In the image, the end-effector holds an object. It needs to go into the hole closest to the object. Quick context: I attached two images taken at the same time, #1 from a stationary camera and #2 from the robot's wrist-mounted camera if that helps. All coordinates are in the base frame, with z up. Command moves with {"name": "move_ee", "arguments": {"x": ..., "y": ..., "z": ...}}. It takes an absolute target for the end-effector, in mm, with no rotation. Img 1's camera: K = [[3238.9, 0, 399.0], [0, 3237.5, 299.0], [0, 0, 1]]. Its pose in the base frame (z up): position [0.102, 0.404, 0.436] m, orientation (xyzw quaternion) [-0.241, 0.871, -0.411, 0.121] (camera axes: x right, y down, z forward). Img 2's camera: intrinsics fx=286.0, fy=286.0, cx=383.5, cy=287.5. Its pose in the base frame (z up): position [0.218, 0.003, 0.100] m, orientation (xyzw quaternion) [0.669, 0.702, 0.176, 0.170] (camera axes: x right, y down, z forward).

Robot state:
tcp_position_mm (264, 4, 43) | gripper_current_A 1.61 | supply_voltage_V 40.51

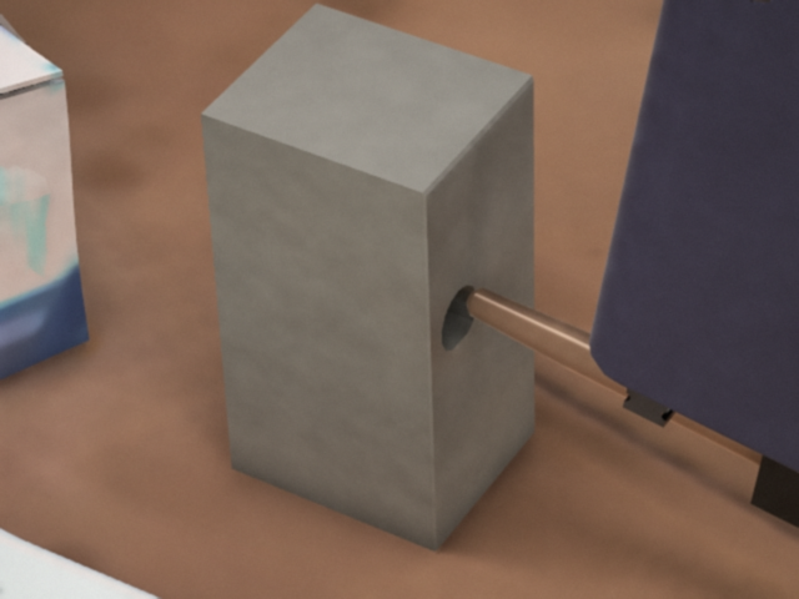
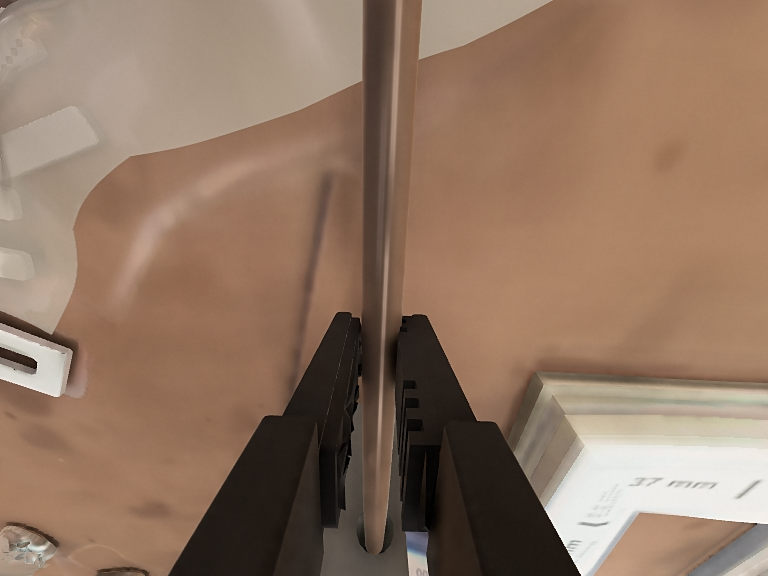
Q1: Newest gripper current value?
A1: 1.61 A
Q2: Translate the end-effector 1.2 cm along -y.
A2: {"name": "move_ee", "arguments": {"x": 264, "y": -8, "z": 43}}
